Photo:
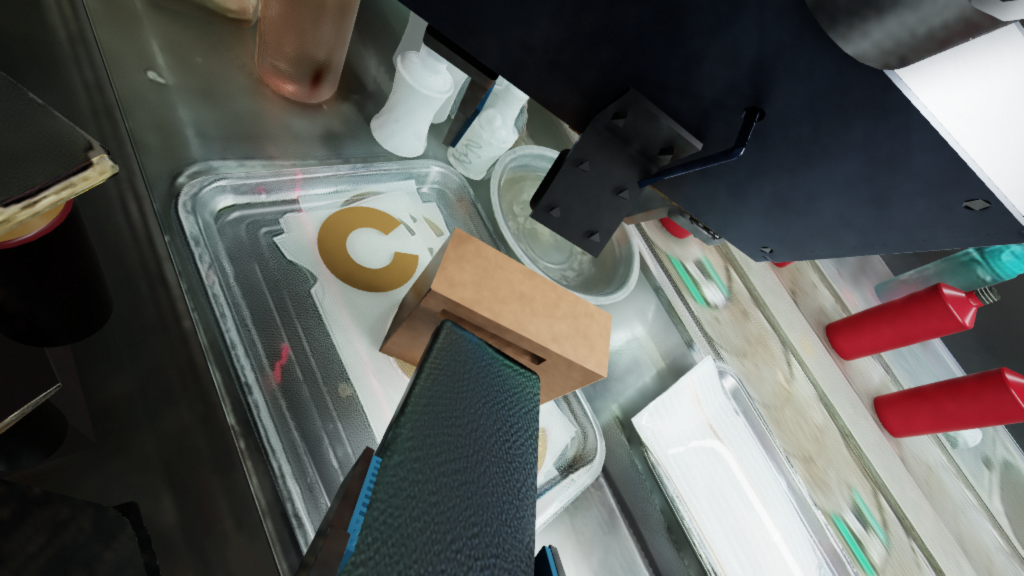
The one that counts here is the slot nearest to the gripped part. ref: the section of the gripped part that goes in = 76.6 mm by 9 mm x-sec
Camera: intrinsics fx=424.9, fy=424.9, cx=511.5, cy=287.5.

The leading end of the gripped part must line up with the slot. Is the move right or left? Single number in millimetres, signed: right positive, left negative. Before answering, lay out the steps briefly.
Leading end at (490, 350), slot at (493, 338)
Gap along the axis ≈ 8.9 mm
Pushed straight in, it lands at (493, 338)
Its miss has a component of 0.5 px right
Scale that way ≈ 1.51 px/mm
Offset = 0.5 / 1.51 = 0.3 mm
=> -0.3
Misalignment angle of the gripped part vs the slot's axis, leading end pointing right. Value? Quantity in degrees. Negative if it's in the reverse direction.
-1
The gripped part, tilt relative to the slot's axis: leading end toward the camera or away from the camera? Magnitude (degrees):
25° away
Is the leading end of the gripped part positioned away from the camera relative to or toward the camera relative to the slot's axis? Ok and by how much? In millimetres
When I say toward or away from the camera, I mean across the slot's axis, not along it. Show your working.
Leading end at (490, 350), slot at (493, 338)
Gap along the axis ≈ 8.9 mm
Pushed straight in, it lands at (493, 338)
Its miss has a component of 0.3 px toward the camera
Scale that way ≈ 0.75 px/mm
Offset = 0.3 / 0.75 = 0.4 mm
=> 0.4 mm toward
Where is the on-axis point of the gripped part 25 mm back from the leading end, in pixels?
(484, 374)
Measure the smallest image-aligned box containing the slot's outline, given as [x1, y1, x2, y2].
[436, 308, 547, 365]
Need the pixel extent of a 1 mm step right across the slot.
1.5
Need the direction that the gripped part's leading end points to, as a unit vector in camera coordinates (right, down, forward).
[0.10, -0.47, 0.88]
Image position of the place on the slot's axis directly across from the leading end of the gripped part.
(490, 350)
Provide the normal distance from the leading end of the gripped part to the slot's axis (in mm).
0.5
